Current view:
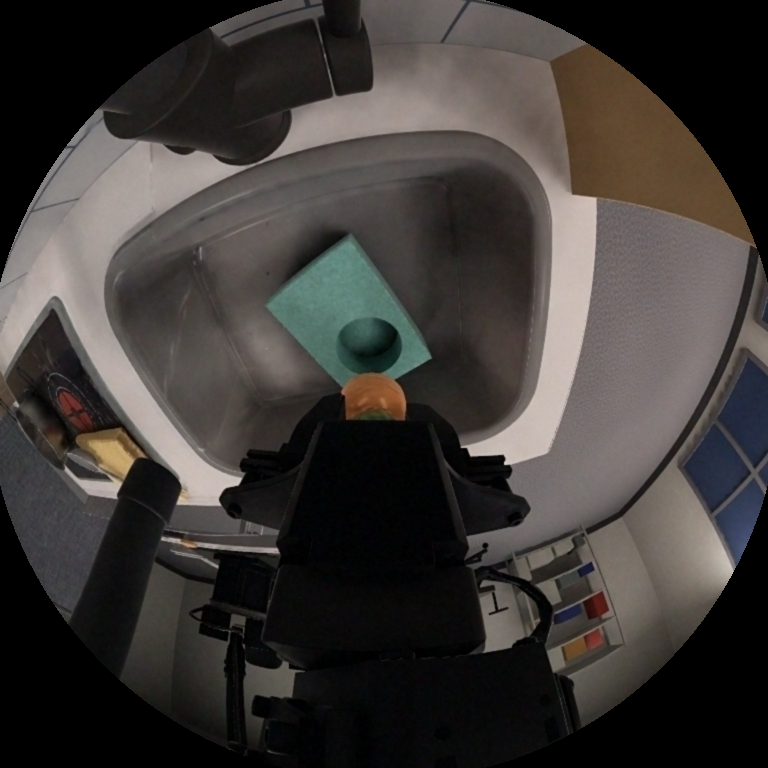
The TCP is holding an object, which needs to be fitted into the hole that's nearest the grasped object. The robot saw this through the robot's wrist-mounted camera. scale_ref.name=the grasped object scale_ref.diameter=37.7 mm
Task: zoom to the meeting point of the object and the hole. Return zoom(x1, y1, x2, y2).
zoom(280, 250, 460, 430)
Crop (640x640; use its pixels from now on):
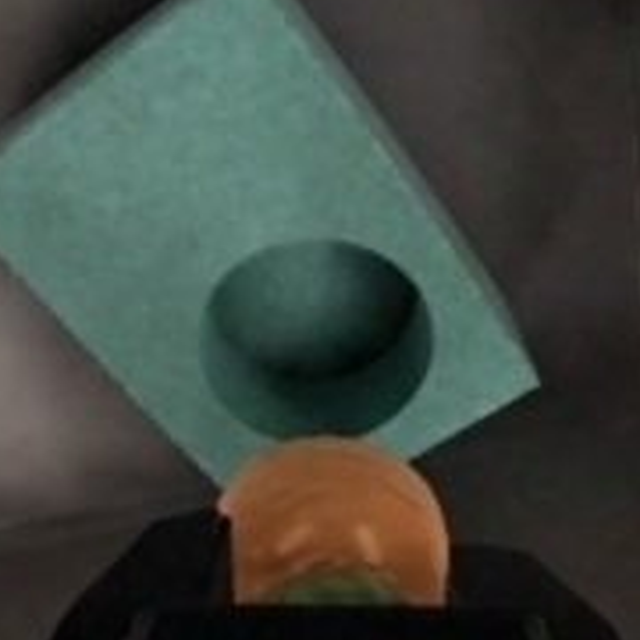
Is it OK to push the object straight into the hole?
No. Swing the object's back end 9° to the far side, pivoting on its leading end. Shift the object 21.6 mm to the near side. Then slide it straight in.
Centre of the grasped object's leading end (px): (327, 537)
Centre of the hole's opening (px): (315, 346)
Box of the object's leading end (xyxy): [212, 435, 441, 630]
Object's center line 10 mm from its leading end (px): (329, 570)
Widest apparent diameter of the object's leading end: 229 px
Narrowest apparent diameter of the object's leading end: 196 px
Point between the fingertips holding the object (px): (338, 600)
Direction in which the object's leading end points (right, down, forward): [-0.07, -0.46, 0.89]
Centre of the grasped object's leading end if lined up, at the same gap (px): (320, 426)
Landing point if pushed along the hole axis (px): (321, 450)
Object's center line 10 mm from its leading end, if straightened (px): (330, 579)
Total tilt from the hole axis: 9°
